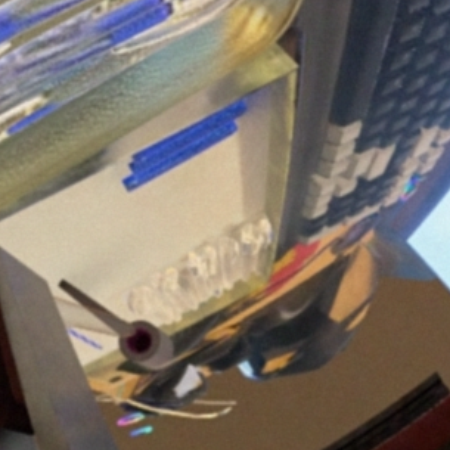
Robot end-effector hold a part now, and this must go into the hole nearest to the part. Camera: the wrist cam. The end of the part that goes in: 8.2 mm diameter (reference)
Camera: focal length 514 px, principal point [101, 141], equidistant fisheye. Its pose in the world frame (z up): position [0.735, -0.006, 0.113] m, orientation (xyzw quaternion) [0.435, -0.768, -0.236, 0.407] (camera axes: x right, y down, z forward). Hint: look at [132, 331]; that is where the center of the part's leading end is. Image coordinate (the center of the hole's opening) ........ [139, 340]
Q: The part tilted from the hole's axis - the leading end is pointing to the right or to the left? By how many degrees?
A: right, 4.1 degrees
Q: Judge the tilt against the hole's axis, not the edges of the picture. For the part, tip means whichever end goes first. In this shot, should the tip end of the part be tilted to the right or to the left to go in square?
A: It should be tilted to the left.
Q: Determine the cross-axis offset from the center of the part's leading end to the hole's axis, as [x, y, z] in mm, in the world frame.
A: [0.0, 0.6, 4.3]
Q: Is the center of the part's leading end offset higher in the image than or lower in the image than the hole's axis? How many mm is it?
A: higher, 4.1 mm
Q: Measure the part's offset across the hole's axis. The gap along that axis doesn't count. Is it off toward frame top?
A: Yes
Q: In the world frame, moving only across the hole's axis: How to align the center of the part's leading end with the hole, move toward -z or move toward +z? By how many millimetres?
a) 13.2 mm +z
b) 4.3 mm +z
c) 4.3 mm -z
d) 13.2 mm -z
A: b
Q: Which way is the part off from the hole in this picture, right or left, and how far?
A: Left, 1.3 mm
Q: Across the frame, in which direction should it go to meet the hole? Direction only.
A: right
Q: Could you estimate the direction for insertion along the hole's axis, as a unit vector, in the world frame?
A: [-1.00, 0.00, 0.00]
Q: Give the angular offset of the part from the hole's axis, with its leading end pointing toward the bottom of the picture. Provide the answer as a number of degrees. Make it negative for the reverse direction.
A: -3.1
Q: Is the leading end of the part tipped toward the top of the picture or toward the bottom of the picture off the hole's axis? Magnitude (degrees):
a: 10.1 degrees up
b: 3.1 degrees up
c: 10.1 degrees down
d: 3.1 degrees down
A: b
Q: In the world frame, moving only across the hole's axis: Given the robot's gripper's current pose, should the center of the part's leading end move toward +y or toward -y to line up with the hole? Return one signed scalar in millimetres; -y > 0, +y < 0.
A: -0.6
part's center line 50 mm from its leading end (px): [95, 321]
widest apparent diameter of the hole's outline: 23 px
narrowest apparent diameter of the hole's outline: 22 px
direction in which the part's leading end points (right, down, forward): [0.36, 0.42, 0.84]
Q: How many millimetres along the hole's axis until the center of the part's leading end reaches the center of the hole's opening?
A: Hard to tell from nearly end-on: roughly 0 to 26 mm. A look from the side would help.
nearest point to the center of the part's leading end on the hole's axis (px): [135, 339]
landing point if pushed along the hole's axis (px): [136, 333]
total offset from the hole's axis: 4.3 mm
